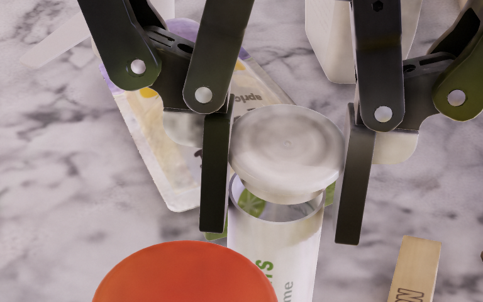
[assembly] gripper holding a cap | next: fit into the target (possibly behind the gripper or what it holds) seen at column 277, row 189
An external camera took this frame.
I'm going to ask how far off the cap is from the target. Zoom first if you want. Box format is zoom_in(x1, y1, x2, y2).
zoom_in(190, 102, 390, 302)
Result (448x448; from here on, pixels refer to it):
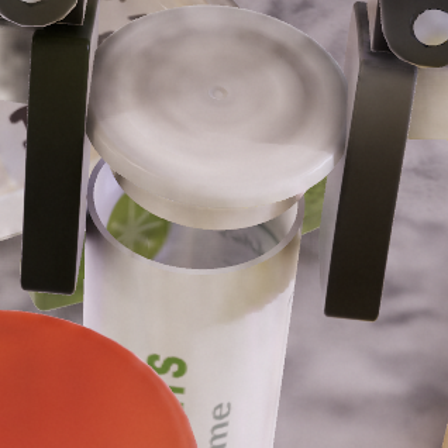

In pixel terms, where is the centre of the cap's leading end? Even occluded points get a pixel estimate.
[210, 152]

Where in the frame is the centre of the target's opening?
[195, 196]

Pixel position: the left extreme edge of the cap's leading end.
[106, 142]

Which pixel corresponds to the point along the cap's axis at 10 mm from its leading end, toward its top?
[217, 97]

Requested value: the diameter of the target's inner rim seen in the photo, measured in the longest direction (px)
205 px

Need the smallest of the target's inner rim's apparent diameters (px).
139 px

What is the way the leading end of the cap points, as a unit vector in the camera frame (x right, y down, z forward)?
[-0.05, 0.71, 0.70]

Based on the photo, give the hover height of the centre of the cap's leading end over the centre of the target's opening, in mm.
11 mm

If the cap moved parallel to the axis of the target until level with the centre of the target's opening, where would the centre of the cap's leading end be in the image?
[205, 212]

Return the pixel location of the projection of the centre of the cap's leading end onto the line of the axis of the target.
[199, 136]

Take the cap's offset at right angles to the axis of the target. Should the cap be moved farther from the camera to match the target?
Yes

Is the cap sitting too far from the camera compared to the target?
No

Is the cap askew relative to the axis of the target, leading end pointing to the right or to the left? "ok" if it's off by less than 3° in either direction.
ok

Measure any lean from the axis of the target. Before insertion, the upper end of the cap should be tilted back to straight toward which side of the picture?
Left

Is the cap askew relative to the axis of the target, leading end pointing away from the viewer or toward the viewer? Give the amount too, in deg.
Away, 4°

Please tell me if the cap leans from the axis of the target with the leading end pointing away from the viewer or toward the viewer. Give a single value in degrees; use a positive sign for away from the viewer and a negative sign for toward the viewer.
4

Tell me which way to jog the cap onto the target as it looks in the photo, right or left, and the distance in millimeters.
Left, 2 millimeters
